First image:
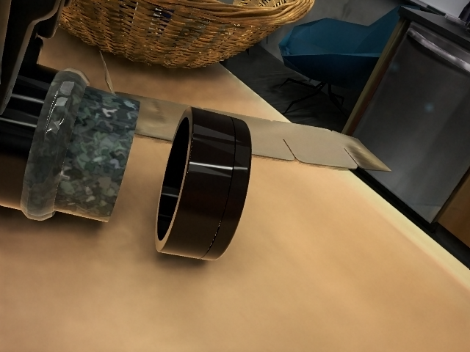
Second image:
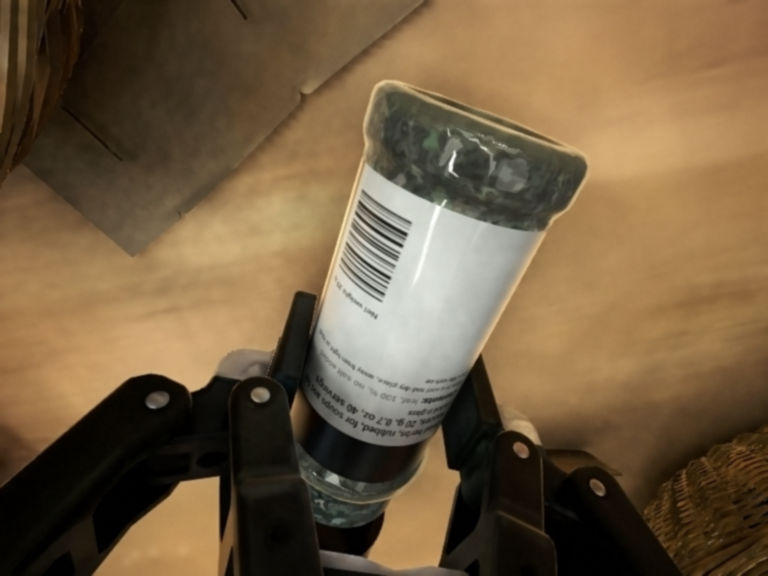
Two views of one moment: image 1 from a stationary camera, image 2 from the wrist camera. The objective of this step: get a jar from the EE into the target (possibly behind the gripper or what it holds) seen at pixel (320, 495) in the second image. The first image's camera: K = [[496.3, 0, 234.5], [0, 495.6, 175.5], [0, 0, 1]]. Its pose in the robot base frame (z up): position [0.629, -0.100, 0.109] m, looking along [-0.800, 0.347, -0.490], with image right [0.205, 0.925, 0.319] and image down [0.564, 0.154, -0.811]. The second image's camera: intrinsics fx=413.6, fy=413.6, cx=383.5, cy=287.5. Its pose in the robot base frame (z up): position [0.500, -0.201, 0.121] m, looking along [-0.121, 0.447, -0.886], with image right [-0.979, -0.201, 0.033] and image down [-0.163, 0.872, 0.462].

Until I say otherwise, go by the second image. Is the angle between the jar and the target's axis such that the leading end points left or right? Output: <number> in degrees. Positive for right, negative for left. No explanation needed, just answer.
-1

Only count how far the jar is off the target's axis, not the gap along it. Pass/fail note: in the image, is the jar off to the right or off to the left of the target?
Off to the right

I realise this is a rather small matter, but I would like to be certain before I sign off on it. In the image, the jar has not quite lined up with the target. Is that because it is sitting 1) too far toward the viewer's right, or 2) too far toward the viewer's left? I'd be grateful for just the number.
1
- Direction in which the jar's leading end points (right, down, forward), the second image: [-0.31, 0.83, 0.47]
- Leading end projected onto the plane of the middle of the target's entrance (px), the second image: (327, 498)
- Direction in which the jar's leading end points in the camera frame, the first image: [0.93, 0.25, 0.28]
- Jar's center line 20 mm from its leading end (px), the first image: (61, 145)
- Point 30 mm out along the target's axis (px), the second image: (341, 438)
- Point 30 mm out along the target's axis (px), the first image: (81, 159)
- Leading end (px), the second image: (339, 468)
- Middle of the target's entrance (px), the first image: (172, 178)
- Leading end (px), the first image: (123, 161)
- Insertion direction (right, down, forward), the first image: [0.94, 0.21, 0.26]
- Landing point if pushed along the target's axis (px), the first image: (172, 171)
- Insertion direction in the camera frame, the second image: [-0.30, 0.85, 0.43]

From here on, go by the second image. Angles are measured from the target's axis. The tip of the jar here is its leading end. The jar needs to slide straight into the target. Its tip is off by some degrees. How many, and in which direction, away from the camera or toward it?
2 degrees, away from the camera.

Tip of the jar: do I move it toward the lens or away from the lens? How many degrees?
Toward the lens, 2°

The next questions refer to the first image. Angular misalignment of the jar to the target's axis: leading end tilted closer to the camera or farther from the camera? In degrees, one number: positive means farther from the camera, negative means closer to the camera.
1
